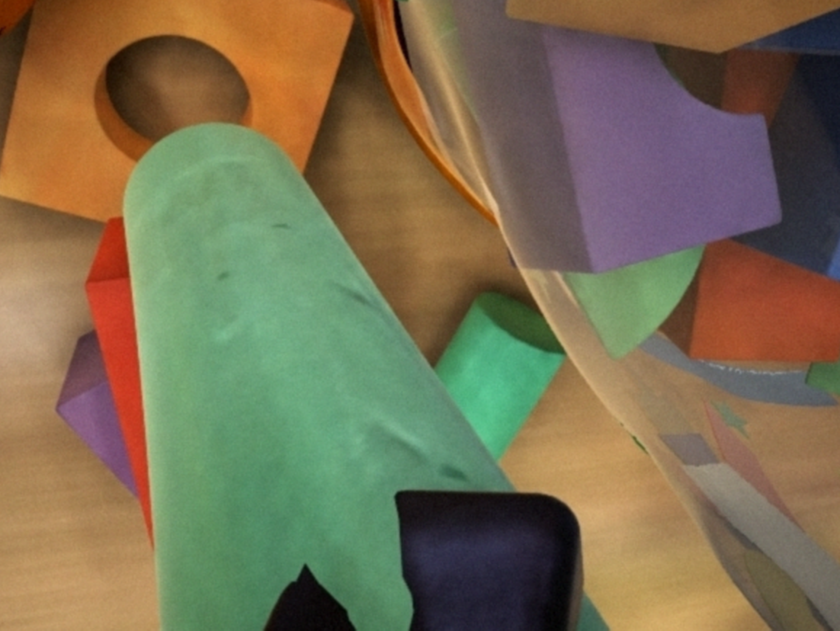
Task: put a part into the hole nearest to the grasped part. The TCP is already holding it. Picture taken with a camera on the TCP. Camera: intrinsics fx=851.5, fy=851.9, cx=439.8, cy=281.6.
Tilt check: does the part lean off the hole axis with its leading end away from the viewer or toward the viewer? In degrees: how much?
Away, 4 degrees
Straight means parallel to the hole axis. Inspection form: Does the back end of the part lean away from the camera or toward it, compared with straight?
The back end leans 4° toward the camera.
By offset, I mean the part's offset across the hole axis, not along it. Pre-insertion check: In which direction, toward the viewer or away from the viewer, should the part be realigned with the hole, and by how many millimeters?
Toward the viewer, 2.4 mm
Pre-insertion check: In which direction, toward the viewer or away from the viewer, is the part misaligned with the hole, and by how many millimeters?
Away from the viewer, 2.4 mm
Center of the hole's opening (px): [175, 108]
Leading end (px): [216, 208]
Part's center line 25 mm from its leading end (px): [234, 254]
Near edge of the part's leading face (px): [227, 121]
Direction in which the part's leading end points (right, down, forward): [-0.35, -0.42, 0.84]
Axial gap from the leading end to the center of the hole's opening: 56.3 mm
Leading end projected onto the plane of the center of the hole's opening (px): [220, 125]
